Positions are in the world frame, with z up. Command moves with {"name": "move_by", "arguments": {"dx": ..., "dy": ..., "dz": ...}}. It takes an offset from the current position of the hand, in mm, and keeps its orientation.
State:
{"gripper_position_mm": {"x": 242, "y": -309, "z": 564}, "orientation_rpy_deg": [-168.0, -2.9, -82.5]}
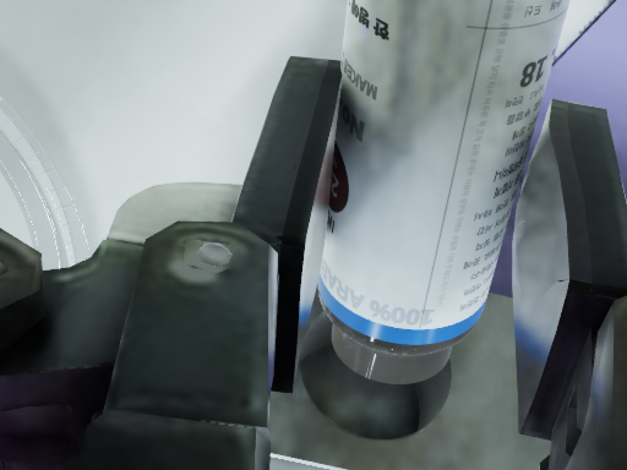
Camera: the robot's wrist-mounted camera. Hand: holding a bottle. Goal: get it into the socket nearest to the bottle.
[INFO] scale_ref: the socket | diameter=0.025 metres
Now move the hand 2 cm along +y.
{"name": "move_by", "arguments": {"dx": 0, "dy": 20, "dz": 0}}
